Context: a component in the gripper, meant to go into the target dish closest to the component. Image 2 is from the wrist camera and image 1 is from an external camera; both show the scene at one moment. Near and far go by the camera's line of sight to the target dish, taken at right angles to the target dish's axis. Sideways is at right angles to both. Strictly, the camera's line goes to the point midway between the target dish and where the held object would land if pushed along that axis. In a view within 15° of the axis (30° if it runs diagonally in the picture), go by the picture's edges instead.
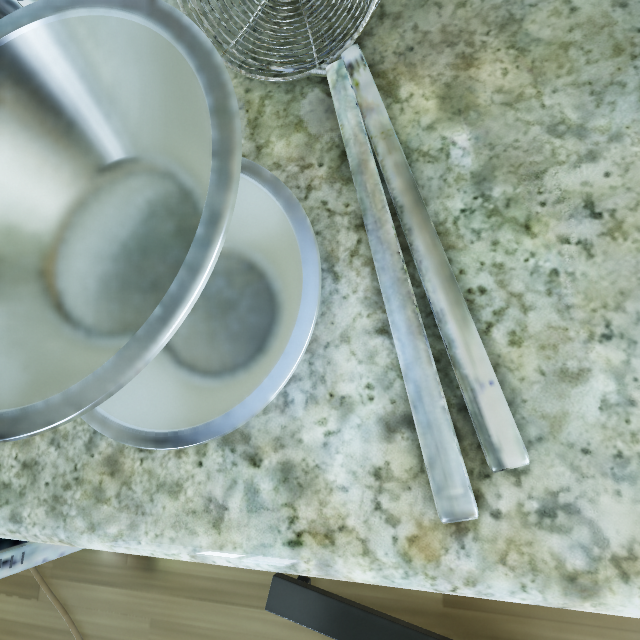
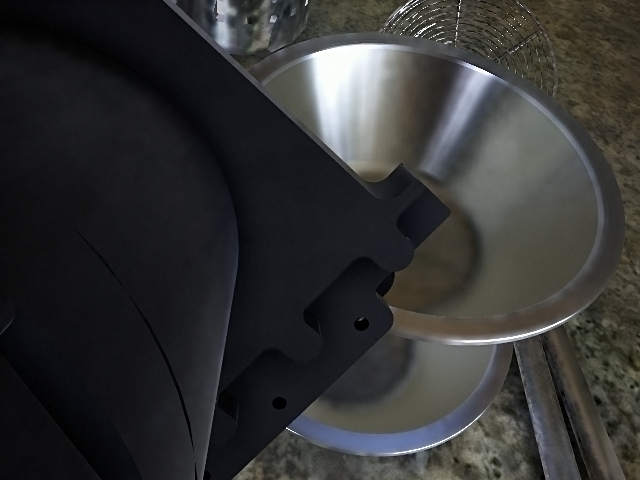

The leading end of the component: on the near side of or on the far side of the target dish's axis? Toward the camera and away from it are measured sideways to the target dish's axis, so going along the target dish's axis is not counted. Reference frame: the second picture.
Far side

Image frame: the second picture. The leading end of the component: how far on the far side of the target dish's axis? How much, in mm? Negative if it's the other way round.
6
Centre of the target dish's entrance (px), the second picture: (362, 291)
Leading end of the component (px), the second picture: (387, 239)
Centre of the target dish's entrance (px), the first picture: (170, 289)
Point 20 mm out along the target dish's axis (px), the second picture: (374, 266)
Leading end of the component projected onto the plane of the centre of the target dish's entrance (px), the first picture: (174, 276)
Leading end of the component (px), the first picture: (129, 251)
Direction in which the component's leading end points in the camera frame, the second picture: [-0.15, 0.60, 0.79]

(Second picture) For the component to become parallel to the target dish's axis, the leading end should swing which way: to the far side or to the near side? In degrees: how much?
0 degrees
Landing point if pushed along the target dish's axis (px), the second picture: (368, 281)

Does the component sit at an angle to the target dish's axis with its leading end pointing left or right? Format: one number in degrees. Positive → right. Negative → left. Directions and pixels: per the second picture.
2

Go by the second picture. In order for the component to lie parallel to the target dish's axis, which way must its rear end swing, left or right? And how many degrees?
2 degrees right
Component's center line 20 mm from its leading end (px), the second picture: (400, 207)
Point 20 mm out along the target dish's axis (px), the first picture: (143, 276)

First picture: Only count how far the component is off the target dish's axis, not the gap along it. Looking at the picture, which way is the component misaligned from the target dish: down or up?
Up

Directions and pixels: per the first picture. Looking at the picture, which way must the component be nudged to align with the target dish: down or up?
Down
